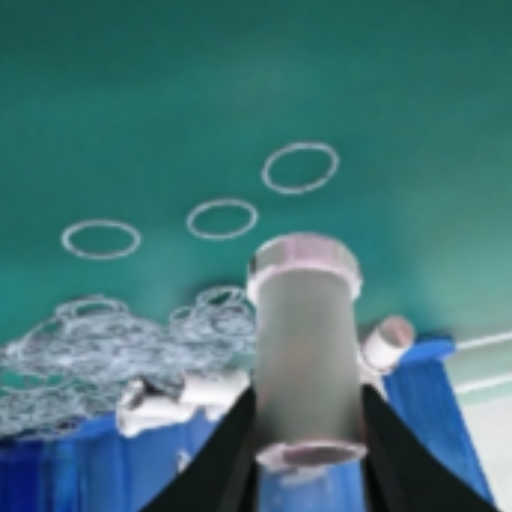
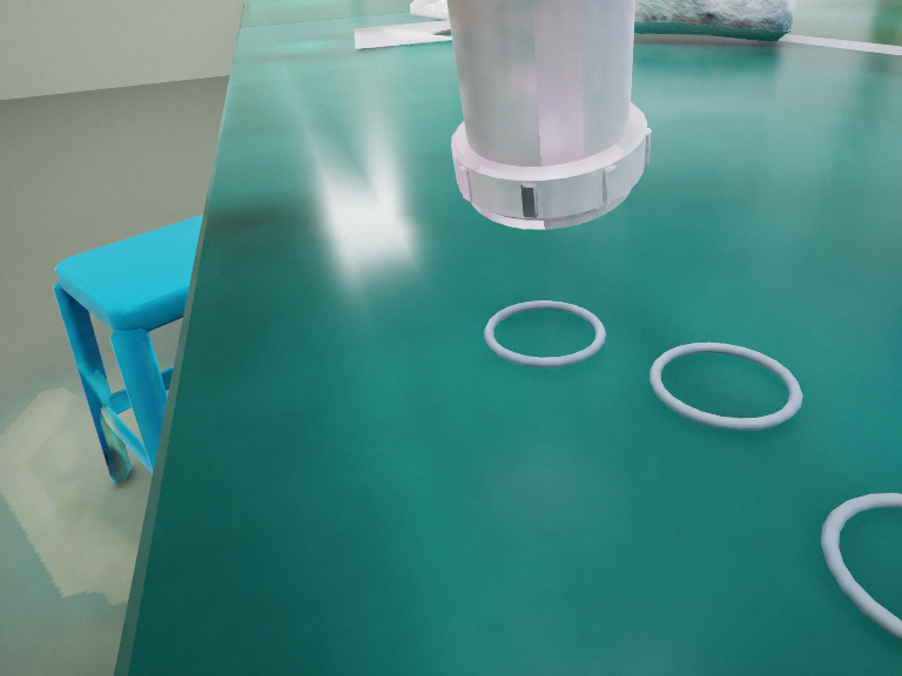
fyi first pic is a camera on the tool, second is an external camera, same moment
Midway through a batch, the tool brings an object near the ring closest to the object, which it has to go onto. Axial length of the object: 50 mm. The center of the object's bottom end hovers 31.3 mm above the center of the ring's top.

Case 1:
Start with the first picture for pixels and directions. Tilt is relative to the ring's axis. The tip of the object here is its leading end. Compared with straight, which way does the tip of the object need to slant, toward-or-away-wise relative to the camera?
Toward the camera
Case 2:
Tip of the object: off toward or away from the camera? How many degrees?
Away, 10°
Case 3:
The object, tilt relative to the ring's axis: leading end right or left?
Right
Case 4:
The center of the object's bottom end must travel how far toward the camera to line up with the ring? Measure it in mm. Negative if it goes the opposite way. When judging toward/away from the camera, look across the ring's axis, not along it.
-3.0
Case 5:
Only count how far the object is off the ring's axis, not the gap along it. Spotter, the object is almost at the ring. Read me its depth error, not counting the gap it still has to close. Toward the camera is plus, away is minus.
+3.0 mm
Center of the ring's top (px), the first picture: [300, 170]
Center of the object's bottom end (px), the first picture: [302, 260]
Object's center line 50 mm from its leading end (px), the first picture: [310, 455]
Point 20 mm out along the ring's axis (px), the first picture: [314, 225]
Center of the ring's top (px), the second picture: [544, 328]
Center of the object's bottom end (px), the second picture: [549, 186]
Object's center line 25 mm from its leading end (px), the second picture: [541, 26]
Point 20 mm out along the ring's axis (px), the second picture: [545, 235]
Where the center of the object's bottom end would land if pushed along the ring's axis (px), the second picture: [546, 345]
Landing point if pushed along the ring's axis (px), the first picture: [280, 169]
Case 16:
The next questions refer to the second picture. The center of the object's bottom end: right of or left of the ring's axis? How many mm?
Right, 0.5 mm
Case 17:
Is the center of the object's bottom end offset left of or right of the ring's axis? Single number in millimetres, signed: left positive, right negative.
-0.5
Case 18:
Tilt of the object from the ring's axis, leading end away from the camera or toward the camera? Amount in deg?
Away, 12°
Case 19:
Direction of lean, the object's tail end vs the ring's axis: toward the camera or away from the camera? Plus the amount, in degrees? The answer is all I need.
Toward, 12°
